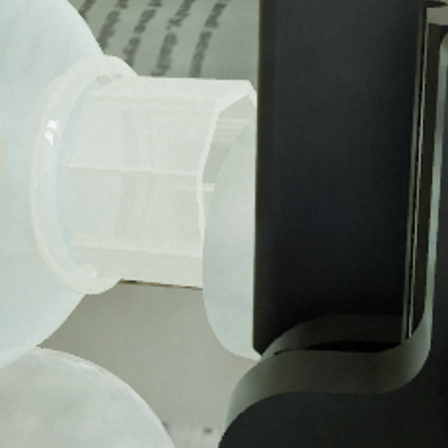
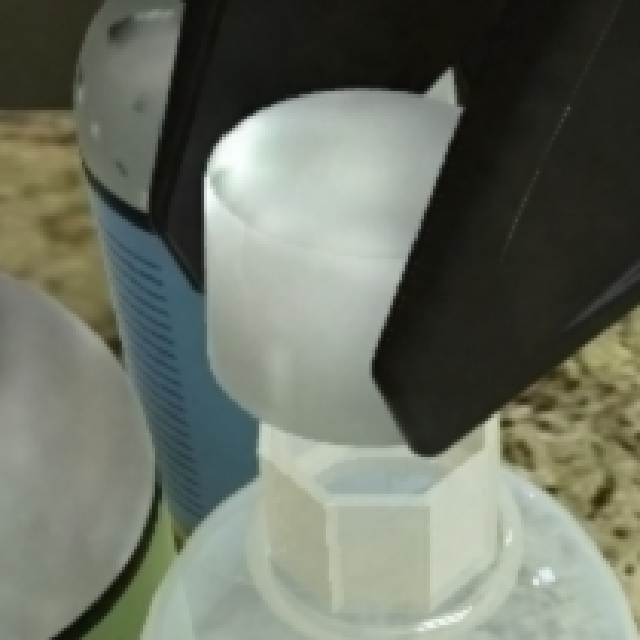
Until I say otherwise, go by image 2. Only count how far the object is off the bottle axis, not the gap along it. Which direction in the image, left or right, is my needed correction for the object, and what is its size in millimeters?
Right, 1.0 mm
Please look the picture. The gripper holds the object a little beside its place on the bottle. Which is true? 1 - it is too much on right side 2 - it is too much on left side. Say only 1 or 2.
2
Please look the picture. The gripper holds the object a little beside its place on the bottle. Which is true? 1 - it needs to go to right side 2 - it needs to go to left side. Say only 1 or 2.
1
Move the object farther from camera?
No
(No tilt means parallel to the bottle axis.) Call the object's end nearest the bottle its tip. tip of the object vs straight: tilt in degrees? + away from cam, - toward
-8.2°
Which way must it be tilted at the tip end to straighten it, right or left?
right
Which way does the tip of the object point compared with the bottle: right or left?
Left
